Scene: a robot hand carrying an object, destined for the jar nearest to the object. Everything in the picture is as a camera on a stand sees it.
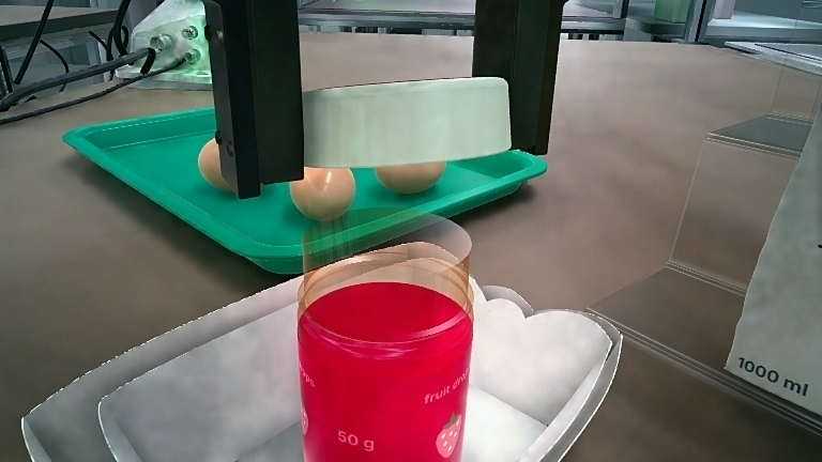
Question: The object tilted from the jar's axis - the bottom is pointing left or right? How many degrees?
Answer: 6° right
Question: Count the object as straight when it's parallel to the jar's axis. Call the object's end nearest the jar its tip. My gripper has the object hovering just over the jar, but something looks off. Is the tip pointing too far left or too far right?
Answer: Too far right.
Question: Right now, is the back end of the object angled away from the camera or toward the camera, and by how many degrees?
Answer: Away from the camera, 12 degrees
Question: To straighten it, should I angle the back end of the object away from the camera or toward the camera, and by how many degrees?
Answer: Toward the camera, 12 degrees
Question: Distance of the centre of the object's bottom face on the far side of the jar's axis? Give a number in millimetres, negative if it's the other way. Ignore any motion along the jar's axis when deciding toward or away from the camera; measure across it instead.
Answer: -1.1
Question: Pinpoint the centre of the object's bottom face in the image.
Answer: (404, 154)
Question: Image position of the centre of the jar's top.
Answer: (387, 237)
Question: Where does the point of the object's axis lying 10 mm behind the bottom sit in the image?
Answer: (401, 116)
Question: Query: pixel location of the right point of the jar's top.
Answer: (472, 239)
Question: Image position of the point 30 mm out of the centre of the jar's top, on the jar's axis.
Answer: (388, 133)
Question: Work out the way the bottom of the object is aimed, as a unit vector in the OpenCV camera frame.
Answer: [0.07, 0.97, 0.21]
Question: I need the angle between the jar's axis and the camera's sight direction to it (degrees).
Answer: 65
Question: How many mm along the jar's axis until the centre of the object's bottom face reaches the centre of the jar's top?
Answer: 24.6 mm
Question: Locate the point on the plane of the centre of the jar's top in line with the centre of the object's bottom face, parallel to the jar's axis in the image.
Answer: (402, 239)
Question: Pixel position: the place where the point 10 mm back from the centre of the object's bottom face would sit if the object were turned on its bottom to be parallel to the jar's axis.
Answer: (405, 117)
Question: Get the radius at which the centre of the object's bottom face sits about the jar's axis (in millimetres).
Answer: 4.4
